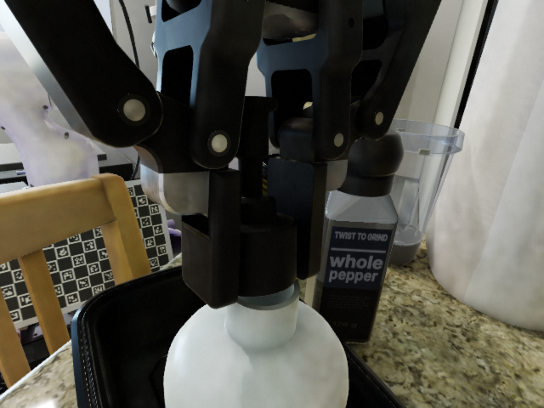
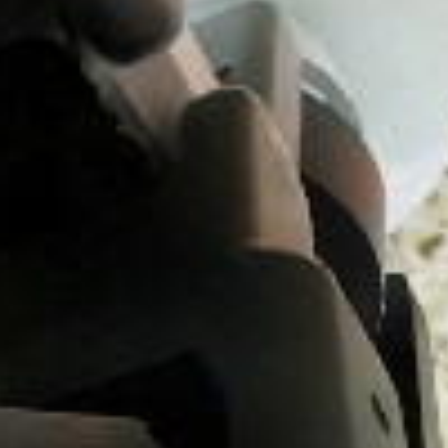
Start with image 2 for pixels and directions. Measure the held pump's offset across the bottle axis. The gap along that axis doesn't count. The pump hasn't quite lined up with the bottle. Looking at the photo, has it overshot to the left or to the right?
It has overshot to the left.

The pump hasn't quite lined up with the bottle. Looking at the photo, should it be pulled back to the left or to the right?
It should be pulled back to the right.

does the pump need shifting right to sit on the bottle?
yes

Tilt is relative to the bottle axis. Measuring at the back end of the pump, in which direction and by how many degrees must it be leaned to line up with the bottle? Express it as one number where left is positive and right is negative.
-11.5°

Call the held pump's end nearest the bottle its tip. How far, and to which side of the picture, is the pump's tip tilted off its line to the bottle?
11.5° to the right

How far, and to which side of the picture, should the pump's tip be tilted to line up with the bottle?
11.5° to the left

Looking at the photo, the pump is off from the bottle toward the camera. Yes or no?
No

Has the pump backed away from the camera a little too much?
Yes
